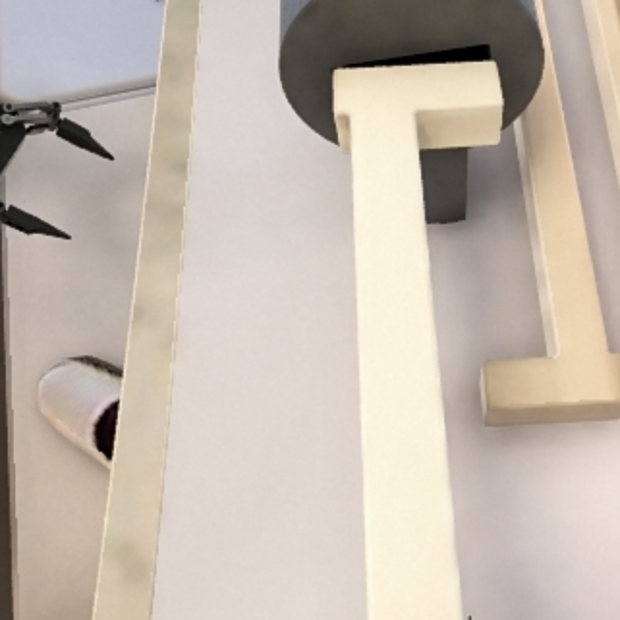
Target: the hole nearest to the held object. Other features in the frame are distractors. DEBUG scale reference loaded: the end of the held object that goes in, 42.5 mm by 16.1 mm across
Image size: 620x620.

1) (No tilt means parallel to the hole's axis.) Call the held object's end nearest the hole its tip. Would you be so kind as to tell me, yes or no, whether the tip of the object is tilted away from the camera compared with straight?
Yes
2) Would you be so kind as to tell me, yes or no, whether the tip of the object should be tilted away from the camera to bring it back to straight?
No
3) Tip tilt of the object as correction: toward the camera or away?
As correction, the tip should be tilted 2° toward the camera.
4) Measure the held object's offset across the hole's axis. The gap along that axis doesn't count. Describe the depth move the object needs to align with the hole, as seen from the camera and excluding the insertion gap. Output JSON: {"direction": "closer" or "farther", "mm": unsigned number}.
{"direction": "farther", "mm": 2.1}
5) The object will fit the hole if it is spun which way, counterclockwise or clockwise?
counterclockwise
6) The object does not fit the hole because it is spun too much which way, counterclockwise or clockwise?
clockwise
